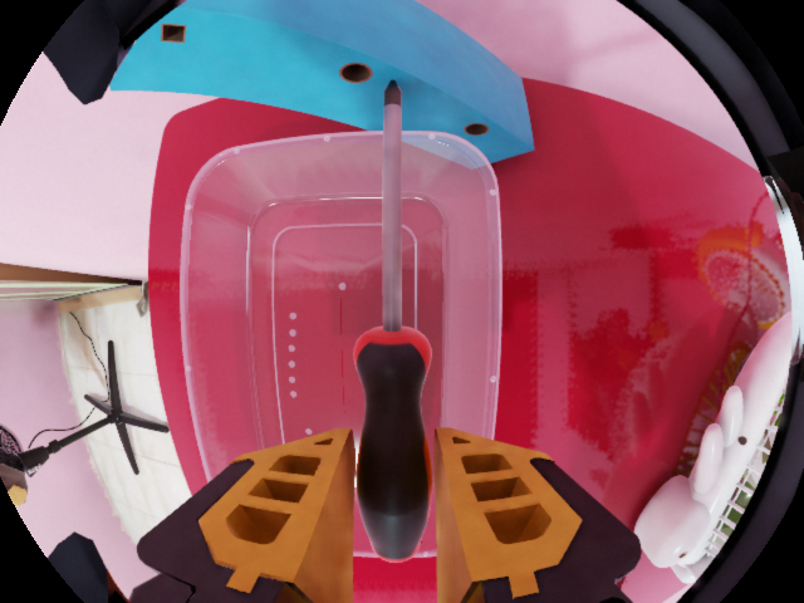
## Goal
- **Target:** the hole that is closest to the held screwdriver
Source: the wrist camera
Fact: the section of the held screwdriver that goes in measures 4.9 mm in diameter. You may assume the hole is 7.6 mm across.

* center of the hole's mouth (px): (355, 73)
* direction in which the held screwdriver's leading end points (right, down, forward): [0.00, -0.99, -0.15]
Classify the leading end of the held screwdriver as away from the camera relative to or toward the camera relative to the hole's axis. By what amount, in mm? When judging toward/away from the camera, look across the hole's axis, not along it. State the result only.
away, 2 mm
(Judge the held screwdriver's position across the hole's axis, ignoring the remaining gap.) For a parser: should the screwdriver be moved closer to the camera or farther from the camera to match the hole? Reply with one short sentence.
It should be moved closer to the camera.
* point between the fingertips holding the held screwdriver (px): (394, 437)
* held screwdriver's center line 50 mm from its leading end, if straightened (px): (390, 256)
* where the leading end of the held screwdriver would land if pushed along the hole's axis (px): (392, 79)
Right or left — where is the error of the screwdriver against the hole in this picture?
Right
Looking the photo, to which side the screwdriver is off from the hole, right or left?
Right
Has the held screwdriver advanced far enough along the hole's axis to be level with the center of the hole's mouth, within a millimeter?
yes
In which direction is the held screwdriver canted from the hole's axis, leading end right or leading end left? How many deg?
left, 1°
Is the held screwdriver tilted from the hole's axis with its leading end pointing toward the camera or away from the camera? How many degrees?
toward, 7°
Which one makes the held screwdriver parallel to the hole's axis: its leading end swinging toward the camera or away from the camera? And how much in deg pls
away, 7°
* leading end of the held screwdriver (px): (392, 80)
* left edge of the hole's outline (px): (341, 73)
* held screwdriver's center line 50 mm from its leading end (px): (391, 258)
